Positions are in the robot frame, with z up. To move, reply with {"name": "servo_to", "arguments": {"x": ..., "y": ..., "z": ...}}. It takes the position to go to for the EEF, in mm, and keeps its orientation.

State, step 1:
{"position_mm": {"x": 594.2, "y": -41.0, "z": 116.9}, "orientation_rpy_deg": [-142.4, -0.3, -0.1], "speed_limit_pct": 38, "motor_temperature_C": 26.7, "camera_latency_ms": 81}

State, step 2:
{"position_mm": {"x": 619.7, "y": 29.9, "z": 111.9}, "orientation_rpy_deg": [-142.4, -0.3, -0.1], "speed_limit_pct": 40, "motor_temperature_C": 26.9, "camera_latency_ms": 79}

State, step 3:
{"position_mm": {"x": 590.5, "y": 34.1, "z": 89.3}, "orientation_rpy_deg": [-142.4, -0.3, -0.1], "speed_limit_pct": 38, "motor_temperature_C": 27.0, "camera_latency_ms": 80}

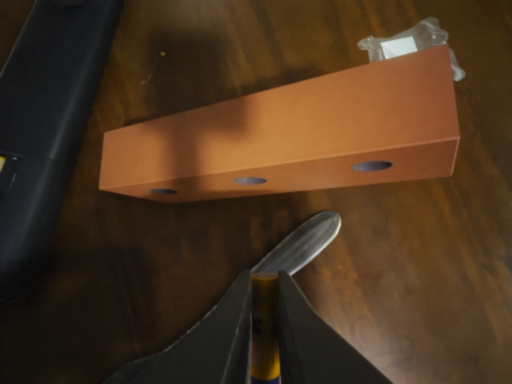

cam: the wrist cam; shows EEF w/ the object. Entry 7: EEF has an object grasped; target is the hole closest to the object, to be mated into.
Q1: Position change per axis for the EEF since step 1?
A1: {"x": -3.7, "y": 75.1, "z": -27.6}

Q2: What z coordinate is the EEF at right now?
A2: 89.3

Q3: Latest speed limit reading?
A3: 38%

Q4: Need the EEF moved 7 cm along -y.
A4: {"name": "servo_to", "arguments": {"x": 590.5, "y": -35.9, "z": 89.3}}
